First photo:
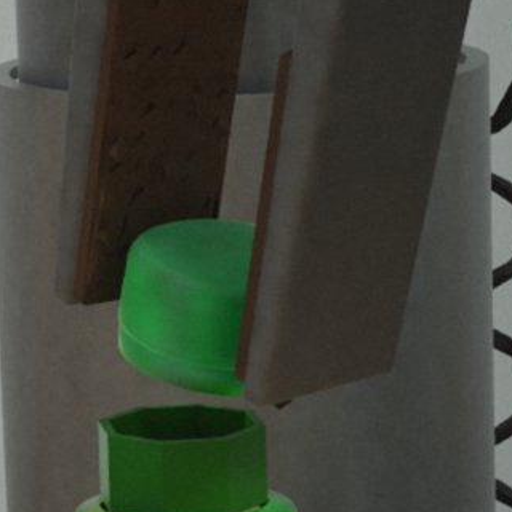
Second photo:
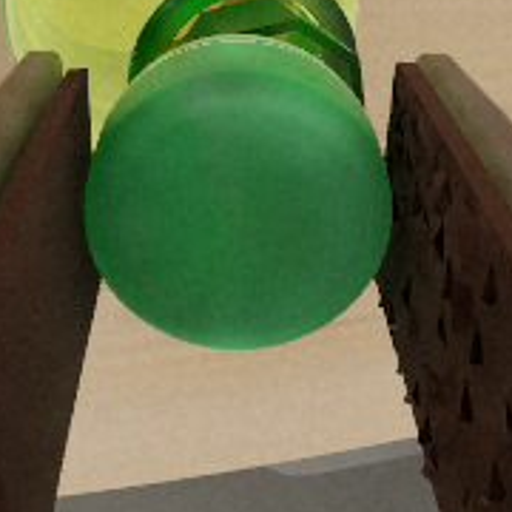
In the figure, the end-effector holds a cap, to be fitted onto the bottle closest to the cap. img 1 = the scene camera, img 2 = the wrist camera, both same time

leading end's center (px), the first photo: (219, 353)
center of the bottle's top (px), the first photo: (181, 422)
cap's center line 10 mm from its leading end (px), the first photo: (228, 289)
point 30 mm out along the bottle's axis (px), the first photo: (174, 218)
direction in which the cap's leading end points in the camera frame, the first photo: [-0.11, 0.91, 0.40]
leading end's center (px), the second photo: (237, 164)
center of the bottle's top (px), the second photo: (276, 116)
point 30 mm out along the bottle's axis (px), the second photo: (370, 234)
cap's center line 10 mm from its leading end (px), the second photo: (238, 204)
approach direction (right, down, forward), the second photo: [-0.27, -0.47, 0.84]
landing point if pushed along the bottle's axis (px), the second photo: (214, 126)
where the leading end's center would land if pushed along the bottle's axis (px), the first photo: (221, 429)

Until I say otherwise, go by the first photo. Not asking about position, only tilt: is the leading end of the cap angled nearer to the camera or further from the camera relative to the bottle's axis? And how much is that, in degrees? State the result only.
11° further

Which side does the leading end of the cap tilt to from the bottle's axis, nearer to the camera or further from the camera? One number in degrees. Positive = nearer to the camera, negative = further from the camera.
-11

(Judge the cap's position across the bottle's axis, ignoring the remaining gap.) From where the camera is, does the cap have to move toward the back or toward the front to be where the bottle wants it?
back

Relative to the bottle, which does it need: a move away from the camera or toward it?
away

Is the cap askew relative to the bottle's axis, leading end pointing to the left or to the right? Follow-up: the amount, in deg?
9° left
